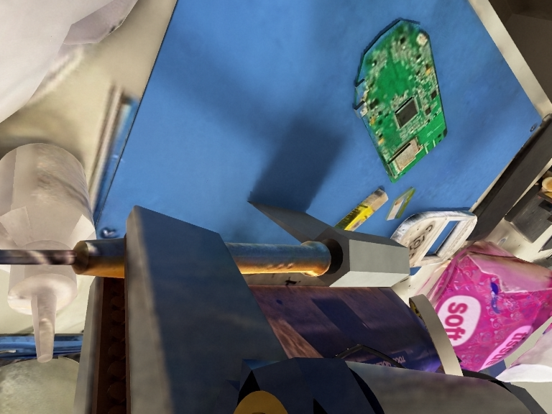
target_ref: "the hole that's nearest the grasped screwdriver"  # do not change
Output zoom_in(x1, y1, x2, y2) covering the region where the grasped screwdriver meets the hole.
zoom_in(190, 120, 400, 330)
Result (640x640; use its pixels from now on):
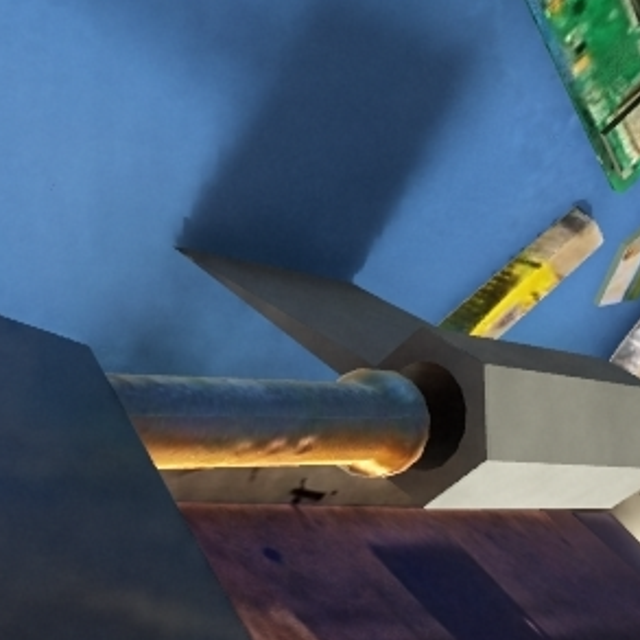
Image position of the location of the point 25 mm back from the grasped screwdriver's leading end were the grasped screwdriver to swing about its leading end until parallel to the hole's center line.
(257, 412)
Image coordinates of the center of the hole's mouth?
(421, 415)
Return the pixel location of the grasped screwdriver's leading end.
(386, 422)
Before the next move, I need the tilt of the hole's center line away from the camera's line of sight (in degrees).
39°
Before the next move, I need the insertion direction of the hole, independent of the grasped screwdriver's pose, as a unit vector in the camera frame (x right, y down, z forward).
[0.74, 0.15, 0.65]
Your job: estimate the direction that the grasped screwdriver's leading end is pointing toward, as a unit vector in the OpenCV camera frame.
[0.57, 0.13, 0.81]
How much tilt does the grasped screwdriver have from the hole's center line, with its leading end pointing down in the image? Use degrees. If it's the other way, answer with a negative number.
-2
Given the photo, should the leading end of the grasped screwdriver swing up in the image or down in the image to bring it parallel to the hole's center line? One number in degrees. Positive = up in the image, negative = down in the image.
-2
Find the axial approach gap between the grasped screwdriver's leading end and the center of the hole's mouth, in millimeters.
2.3 mm
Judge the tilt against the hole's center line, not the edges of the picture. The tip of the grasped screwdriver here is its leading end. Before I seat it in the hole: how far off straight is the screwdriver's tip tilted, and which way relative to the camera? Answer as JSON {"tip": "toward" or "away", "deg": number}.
{"tip": "away", "deg": 14}
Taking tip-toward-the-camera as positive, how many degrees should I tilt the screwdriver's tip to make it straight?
14 degrees
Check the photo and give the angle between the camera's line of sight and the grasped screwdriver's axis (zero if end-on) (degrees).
28°
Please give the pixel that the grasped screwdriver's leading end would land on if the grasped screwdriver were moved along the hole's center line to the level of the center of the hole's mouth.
(396, 423)
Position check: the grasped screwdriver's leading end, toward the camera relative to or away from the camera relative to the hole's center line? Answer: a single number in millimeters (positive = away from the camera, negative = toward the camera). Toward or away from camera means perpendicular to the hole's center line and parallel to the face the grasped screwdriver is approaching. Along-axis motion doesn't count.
4.6
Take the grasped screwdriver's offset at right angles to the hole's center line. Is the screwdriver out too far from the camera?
Yes
